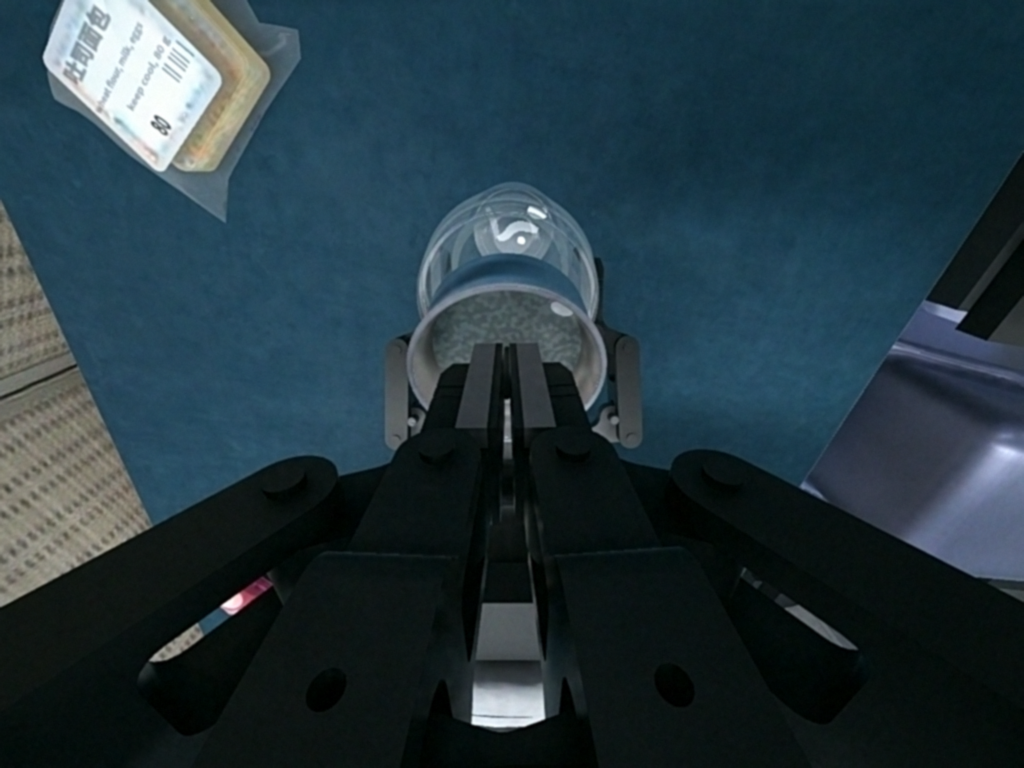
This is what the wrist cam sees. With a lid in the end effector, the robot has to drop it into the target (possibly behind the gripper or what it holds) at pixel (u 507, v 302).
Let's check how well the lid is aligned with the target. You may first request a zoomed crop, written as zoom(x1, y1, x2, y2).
zoom(310, 120, 670, 480)
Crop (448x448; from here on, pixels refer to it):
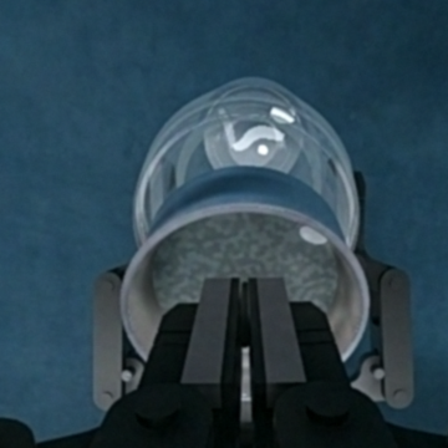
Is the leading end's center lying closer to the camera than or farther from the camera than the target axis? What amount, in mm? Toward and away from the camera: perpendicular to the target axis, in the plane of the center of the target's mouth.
Farther, 3 mm
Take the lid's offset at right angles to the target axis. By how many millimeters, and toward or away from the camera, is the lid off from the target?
3 mm away from the camera.
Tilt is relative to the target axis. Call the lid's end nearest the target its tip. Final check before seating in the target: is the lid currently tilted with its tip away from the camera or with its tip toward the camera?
It is tilted with its tip 11° toward the camera.
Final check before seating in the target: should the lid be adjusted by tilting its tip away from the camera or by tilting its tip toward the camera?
It should be adjusted by tilting its tip 11° away from the camera.
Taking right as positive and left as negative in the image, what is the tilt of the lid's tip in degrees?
-2°
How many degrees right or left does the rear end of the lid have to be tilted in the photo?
2° left.
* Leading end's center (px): (245, 262)
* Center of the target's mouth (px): (245, 227)
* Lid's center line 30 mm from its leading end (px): (245, 345)
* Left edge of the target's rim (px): (145, 220)
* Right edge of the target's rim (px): (345, 234)
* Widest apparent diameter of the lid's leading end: 199 px
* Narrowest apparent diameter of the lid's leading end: 170 px
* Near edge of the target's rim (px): (252, 119)
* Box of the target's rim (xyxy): [145, 119, 346, 315]
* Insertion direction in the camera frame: [0.01, -0.49, 0.87]
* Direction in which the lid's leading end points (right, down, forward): [-0.01, -0.65, 0.76]
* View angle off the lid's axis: 32°
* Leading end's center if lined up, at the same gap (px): (244, 250)
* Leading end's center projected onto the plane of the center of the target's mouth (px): (246, 237)
